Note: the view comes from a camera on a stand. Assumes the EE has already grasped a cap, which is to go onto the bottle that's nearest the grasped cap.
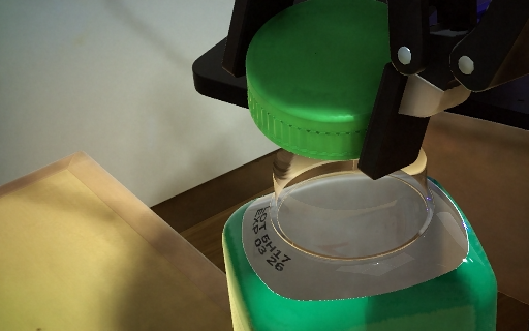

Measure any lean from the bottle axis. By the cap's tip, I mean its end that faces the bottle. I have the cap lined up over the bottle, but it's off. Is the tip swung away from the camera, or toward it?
Away from the camera.

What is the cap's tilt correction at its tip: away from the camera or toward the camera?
The tip needs 12° toward the camera.

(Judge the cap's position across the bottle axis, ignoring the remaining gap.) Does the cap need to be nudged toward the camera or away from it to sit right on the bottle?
Toward it

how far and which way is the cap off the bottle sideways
2.2 mm left
